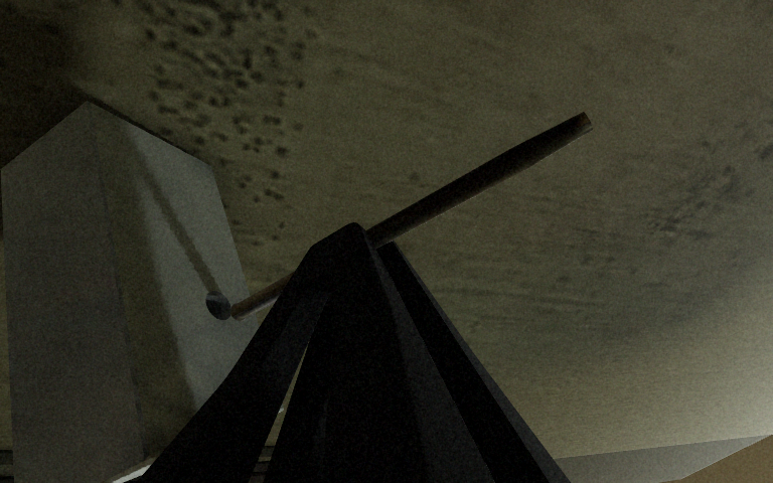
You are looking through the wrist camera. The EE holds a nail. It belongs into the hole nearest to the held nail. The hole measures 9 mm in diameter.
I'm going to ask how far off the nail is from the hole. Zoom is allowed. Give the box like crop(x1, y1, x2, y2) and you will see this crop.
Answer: crop(210, 260, 360, 410)
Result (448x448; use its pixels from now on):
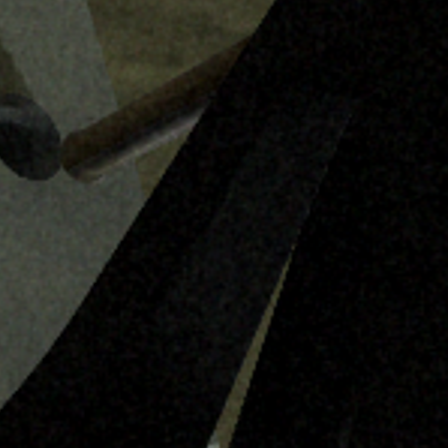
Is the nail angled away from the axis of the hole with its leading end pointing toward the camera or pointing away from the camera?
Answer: Away
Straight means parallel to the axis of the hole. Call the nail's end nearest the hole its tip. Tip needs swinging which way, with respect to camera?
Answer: Toward the camera.
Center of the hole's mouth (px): [25, 136]
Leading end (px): [79, 160]
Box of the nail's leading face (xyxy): [53, 133, 103, 187]
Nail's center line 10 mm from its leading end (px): [147, 122]
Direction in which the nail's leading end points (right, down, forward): [-0.80, 0.43, 0.43]
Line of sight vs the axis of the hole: 52.9°
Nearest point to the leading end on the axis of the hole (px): [51, 122]
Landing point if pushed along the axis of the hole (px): [54, 174]
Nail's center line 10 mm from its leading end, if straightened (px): [163, 112]
